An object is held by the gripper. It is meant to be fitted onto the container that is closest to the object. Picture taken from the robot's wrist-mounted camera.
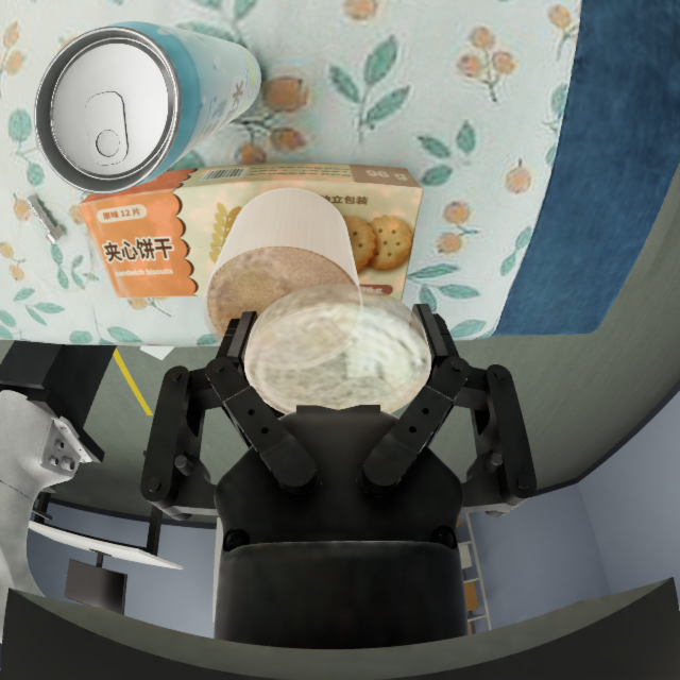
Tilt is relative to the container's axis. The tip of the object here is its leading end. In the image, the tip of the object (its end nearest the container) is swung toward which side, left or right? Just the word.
right
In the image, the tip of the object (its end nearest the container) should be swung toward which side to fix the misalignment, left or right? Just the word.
left
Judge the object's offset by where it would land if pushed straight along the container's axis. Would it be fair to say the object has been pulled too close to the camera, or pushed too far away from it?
pushed
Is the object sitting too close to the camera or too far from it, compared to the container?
Too far
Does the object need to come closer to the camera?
Yes.
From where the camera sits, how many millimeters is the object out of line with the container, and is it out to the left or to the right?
26 mm, to the right
